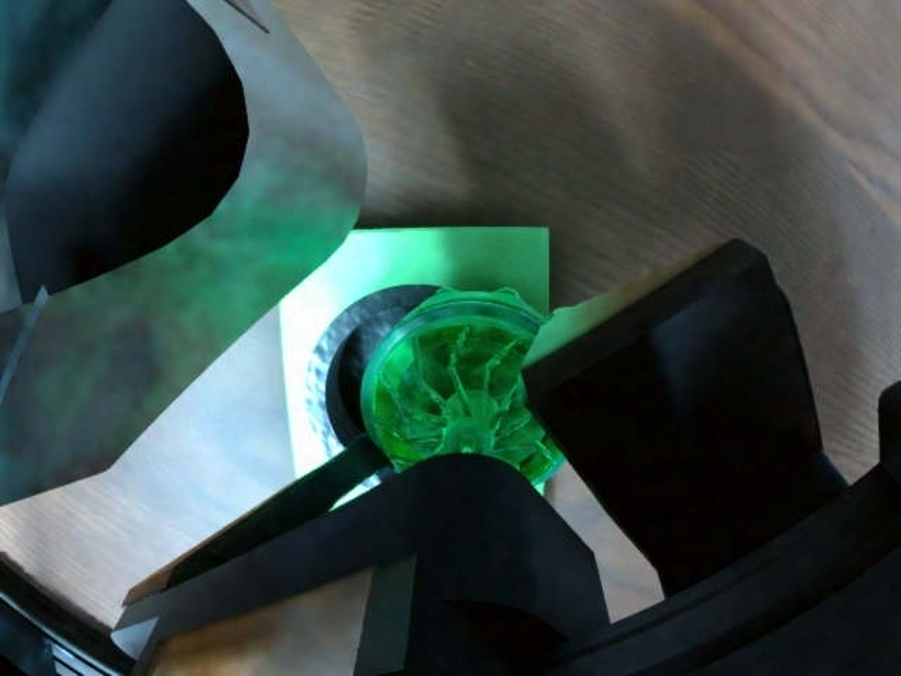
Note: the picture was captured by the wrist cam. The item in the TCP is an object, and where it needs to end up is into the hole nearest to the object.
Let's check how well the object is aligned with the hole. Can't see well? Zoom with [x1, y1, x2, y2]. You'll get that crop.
[180, 50, 710, 580]
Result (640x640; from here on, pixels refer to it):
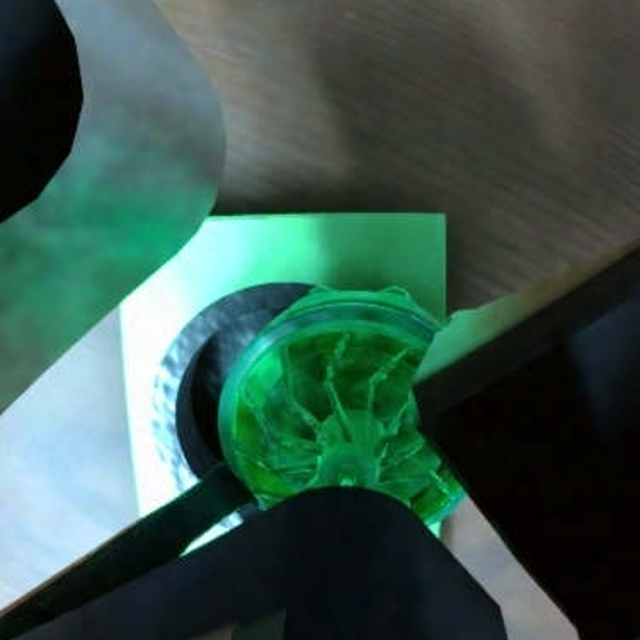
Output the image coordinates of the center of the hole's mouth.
(286, 420)
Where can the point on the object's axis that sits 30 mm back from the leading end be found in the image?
(349, 464)
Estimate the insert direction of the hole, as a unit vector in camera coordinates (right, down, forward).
[-0.07, -0.14, 0.99]
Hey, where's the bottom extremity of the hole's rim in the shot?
(288, 522)
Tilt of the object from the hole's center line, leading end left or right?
right
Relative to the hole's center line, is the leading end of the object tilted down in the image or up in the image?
up
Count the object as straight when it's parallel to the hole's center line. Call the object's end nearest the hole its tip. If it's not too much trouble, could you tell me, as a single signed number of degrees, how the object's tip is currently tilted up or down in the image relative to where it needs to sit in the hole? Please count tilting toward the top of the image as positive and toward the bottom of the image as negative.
+12°
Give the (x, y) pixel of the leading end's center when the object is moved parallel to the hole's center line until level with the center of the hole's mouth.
(354, 383)
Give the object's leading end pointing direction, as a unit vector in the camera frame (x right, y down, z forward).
[0.11, -0.35, 0.93]
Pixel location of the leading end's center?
(358, 390)
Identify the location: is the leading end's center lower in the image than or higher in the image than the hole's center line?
higher
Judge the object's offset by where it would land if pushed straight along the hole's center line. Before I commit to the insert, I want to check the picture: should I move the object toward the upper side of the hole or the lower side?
Move it toward the lower side in the picture.
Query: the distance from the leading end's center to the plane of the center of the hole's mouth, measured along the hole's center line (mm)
7.3 mm
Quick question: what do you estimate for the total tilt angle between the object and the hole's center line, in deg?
16°
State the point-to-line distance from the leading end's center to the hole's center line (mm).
18.0 mm
